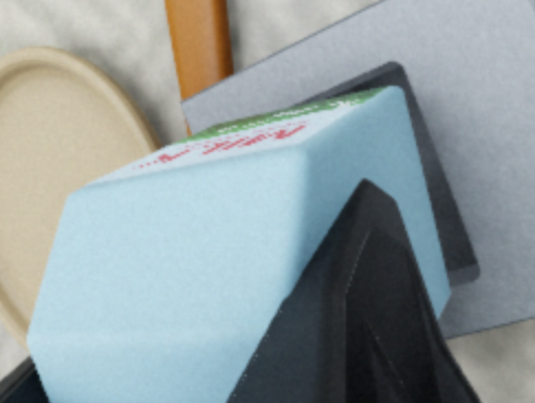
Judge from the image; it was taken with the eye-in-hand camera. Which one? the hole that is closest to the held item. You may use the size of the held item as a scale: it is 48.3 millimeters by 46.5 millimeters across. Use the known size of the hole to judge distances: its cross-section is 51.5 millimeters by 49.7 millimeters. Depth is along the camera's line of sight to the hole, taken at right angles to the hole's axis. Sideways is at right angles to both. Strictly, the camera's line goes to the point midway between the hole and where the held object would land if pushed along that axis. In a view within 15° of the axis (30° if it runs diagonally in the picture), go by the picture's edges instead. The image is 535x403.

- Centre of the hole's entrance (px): (349, 201)
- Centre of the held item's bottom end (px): (331, 209)
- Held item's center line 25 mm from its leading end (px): (287, 249)
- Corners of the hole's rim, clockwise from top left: (231, 133), (399, 57), (483, 278), (305, 324)
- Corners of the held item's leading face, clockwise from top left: (213, 124), (403, 82), (453, 295), (268, 314)
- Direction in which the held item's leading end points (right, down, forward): [0.38, -0.23, 0.89]
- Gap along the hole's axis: 8.3 mm
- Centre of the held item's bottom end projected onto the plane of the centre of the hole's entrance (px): (348, 200)
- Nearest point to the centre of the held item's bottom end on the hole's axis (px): (332, 209)
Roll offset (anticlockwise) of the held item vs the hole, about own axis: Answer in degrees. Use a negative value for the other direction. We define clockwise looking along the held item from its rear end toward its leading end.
-10.5
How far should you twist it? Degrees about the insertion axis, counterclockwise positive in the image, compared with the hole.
+10.5
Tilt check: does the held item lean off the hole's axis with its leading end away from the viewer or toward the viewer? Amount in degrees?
6.2 deg away
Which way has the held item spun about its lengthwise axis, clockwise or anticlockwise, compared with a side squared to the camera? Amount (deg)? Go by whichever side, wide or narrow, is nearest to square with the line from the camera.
30.8 deg clockwise
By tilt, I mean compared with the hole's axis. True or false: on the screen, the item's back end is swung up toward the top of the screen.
False
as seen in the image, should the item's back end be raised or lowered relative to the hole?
it should be raised.
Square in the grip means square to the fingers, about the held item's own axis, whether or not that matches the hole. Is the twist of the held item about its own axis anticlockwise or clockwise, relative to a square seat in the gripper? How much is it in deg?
9.8 deg clockwise
